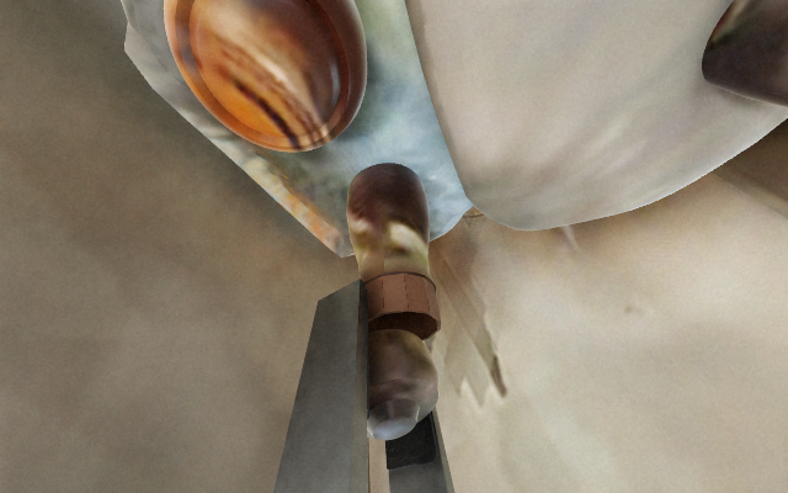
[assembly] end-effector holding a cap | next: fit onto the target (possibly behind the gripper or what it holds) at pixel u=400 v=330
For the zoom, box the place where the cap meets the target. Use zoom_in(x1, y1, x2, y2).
zoom_in(260, 253, 500, 493)
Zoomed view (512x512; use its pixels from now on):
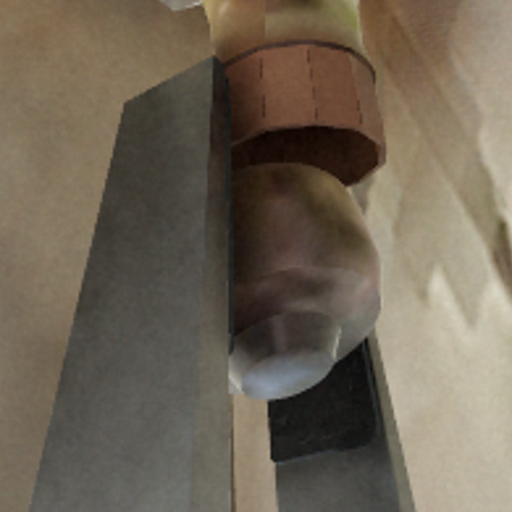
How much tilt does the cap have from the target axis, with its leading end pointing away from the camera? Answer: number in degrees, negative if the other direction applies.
+16
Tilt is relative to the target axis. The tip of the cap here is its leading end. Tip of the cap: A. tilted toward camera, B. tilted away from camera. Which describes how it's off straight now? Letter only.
B
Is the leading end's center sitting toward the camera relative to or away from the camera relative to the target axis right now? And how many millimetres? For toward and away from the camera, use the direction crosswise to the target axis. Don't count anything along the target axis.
Away, 6.7 mm
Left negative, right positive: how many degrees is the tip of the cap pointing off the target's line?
-9°
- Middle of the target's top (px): (299, 164)
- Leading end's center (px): (256, 234)
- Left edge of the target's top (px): (210, 173)
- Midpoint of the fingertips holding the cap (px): (244, 151)
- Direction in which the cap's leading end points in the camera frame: [-0.24, -0.51, 0.83]
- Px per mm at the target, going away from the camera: 2.1
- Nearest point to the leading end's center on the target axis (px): (305, 217)
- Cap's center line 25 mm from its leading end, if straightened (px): (263, 385)
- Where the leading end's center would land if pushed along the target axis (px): (254, 182)
